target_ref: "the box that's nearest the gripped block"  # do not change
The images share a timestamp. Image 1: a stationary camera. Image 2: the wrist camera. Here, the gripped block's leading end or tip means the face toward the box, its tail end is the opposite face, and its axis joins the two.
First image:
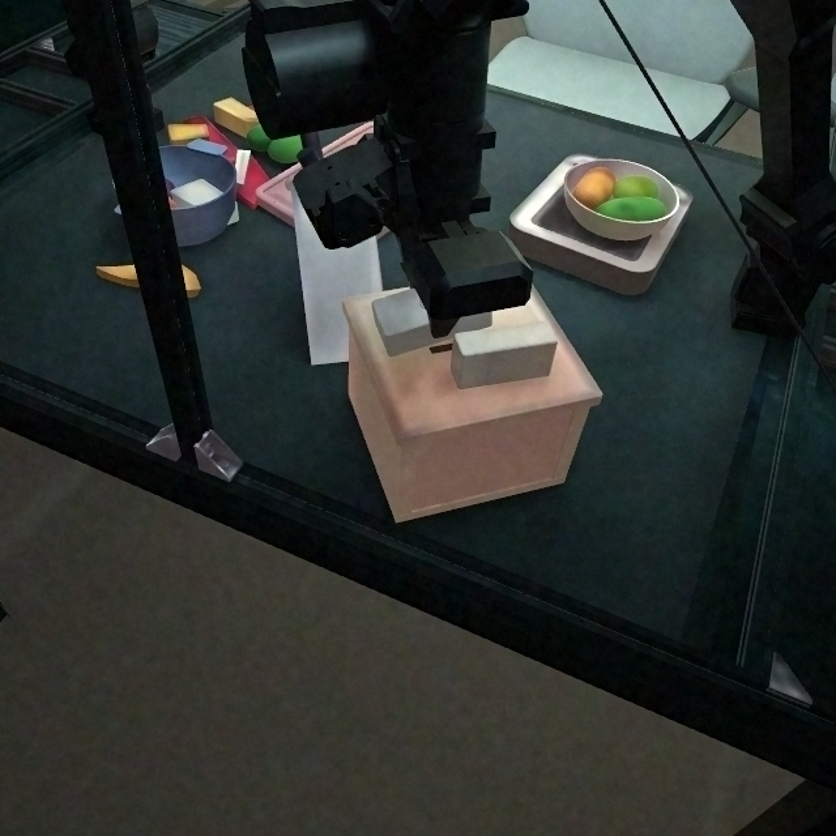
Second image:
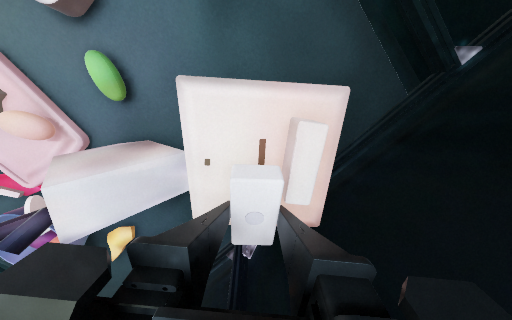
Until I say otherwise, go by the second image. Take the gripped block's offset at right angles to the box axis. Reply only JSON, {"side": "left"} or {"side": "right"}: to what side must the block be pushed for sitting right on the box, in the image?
{"side": "right"}

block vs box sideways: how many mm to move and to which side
8.4 mm, right

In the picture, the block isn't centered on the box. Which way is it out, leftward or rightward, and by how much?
Leftward, 8.4 mm

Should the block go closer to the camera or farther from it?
Closer

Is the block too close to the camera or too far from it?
Too far

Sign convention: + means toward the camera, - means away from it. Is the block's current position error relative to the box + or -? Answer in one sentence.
The error is -.

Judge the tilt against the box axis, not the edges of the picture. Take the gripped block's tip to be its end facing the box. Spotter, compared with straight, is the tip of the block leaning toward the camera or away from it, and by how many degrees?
Toward the camera, 10°
